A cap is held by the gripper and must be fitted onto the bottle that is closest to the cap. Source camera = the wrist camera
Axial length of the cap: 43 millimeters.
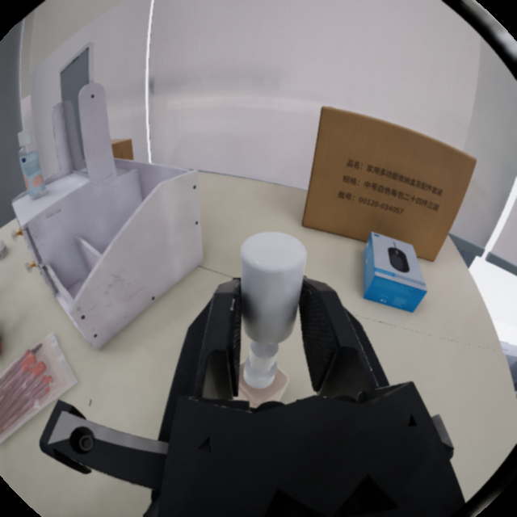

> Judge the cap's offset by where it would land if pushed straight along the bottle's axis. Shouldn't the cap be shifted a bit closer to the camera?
Yes

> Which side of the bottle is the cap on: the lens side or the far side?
the far side

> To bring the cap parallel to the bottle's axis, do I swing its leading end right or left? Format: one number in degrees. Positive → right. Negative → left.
-4

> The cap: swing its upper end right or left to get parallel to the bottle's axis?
Right
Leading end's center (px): [268, 323]
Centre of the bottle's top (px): [264, 345]
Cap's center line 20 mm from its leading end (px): [270, 293]
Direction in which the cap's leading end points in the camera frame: [-0.02, 0.80, 0.59]
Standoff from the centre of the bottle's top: 16 mm
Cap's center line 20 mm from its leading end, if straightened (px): [273, 293]
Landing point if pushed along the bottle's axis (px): [264, 342]
